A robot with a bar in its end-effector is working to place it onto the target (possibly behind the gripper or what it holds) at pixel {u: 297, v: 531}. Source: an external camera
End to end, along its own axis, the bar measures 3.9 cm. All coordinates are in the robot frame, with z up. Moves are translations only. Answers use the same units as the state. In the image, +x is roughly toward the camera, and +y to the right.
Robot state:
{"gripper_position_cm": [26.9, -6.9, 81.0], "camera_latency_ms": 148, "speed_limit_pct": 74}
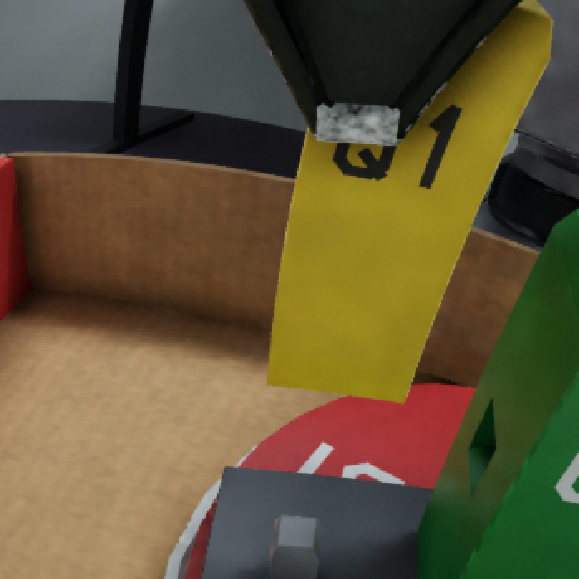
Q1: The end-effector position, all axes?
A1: [26.9, -6.9, 81.0]
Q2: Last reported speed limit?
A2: 74%
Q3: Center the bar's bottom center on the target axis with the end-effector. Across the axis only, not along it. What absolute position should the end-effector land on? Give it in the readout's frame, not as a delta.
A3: [27.5, -7.1, 81.0]
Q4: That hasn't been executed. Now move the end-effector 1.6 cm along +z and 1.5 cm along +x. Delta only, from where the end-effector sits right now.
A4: [1.5, 0.0, 1.6]
